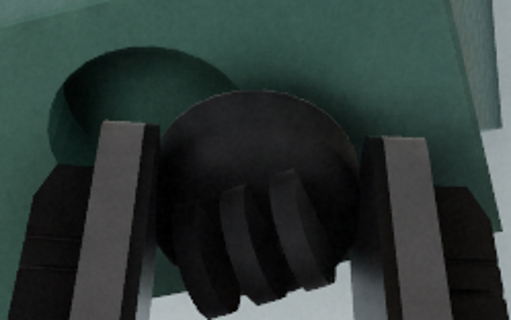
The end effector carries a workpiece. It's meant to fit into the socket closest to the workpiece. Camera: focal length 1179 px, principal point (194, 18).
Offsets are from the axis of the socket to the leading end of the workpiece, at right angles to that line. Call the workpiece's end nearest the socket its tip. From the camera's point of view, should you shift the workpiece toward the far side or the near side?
The near side

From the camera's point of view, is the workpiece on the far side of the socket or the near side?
The far side

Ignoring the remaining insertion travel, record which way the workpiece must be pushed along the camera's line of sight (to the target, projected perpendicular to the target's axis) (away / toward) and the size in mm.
Toward, 1.5 mm

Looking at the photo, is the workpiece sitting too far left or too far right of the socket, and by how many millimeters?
Too far right, 13.9 mm

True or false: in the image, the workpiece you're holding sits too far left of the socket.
False

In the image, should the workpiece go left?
Yes
